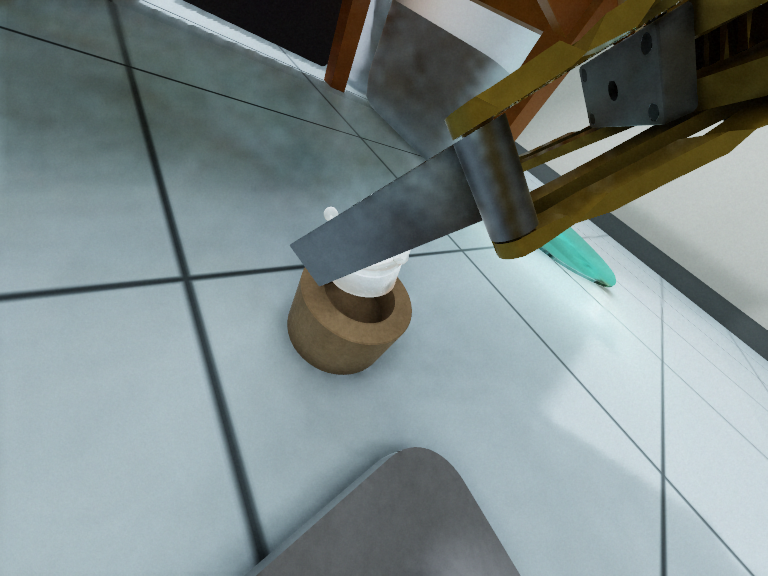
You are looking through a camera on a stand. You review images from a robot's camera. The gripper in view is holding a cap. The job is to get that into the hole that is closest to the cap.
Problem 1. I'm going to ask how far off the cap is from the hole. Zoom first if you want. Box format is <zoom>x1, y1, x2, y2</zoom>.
<zoom>230, 210, 400, 380</zoom>
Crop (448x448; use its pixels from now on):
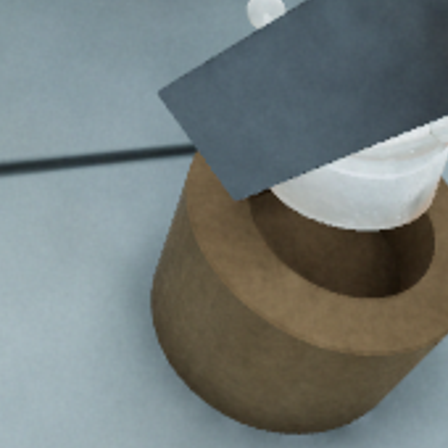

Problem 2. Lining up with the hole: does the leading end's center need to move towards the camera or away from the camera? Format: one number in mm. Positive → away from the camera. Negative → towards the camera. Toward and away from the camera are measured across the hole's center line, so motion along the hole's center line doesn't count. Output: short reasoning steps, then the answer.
Leading end at (349, 171), hole at (347, 212)
Gap along the axis ≈ 9.5 mm
Pushed straight in, it lands at (334, 197)
Its miss has a component of 5.8 px away from the camera
Scale that way ≈ 3.05 px/mm
Offset = 5.8 / 3.05 = 1.9 mm
Answer: -1.9

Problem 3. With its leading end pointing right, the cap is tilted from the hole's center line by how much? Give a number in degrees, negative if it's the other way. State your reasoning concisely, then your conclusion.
Leading end at (349, 171)
10 mm back along its center line: (358, 133)
If it were straight, that would be at (368, 140)
The difference has a component of 11.7 px left
At about 4.8 px/mm, that's 11.7 / 4.8 = 2.4 mm
Its top leans asin(2.4 / 10) = 14° that way, so its leading end points right
Answer: 14

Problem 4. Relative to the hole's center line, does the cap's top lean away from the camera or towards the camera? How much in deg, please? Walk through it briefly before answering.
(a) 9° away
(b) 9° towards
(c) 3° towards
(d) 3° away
Leading end at (349, 171)
10 mm back along its center line: (358, 133)
If it were straight, that would be at (368, 140)
The difference has a component of 1.7 px away from the camera
At about 2.93 px/mm, that's 1.7 / 2.93 = 0.6 mm
Its top leans asin(0.6 / 10) = 3° that way, so its leading end points towards the camera
Answer: d

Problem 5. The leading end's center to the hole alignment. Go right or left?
right

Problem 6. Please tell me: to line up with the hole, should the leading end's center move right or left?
right

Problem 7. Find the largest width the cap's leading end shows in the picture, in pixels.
177

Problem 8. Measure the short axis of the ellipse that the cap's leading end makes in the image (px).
104

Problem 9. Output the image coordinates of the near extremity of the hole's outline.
(307, 280)

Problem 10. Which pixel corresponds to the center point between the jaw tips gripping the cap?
(285, 77)

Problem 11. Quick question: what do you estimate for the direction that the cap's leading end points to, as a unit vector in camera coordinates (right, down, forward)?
[-0.23, 0.76, 0.61]

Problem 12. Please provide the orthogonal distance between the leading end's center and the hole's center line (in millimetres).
4.7
